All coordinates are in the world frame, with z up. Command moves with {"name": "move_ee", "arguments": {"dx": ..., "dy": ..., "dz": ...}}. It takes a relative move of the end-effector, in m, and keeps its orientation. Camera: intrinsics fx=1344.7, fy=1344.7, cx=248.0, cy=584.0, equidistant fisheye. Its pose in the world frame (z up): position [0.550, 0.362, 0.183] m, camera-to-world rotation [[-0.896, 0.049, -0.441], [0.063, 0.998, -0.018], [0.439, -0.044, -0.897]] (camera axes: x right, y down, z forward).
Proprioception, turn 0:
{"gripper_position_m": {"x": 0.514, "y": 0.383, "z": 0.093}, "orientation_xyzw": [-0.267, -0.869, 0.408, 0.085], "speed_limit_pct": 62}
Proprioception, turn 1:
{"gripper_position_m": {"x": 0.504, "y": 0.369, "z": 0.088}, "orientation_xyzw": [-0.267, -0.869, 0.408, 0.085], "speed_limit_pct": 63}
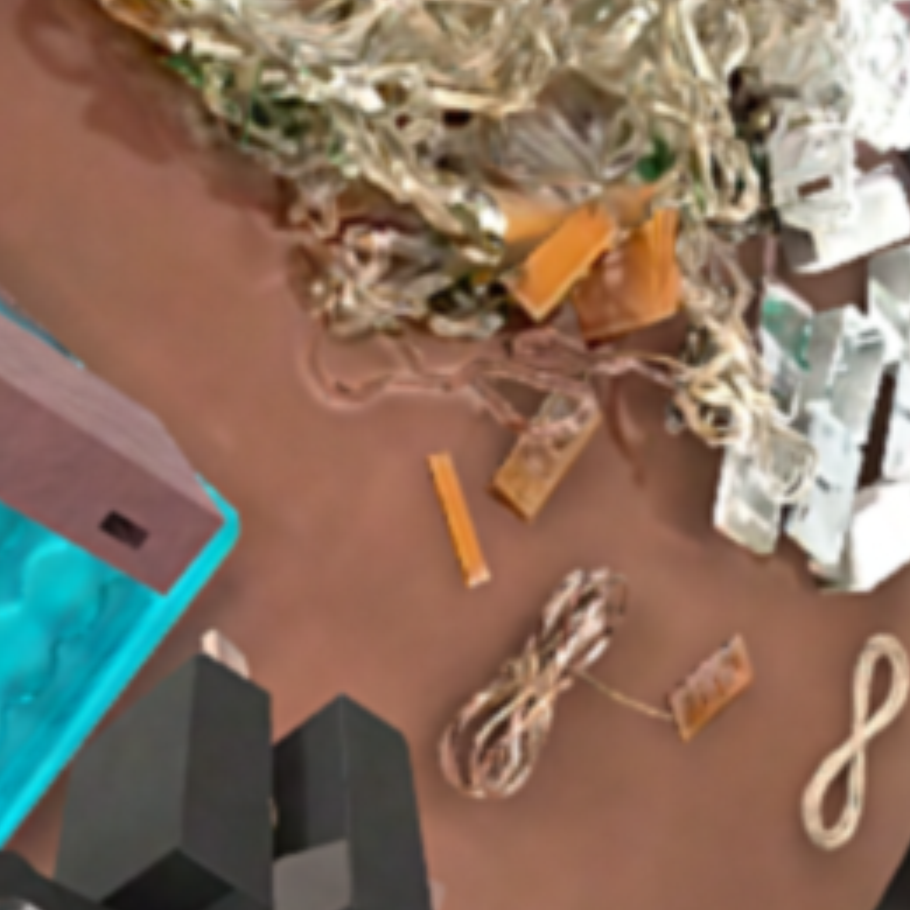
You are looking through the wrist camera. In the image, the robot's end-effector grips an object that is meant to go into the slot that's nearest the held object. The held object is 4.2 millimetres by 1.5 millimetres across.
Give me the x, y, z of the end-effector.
{"x": 0.504, "y": 0.369, "z": 0.088}
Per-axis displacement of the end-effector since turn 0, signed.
{"x": -0.010, "y": -0.014, "z": -0.005}
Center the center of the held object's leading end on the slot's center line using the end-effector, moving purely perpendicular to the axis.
{"name": "move_ee", "arguments": {"dx": 0.004, "dy": -0.001, "dz": 0.000}}
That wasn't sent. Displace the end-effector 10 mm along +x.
{"name": "move_ee", "arguments": {"dx": 0.010, "dy": 0.000, "dz": 0.000}}
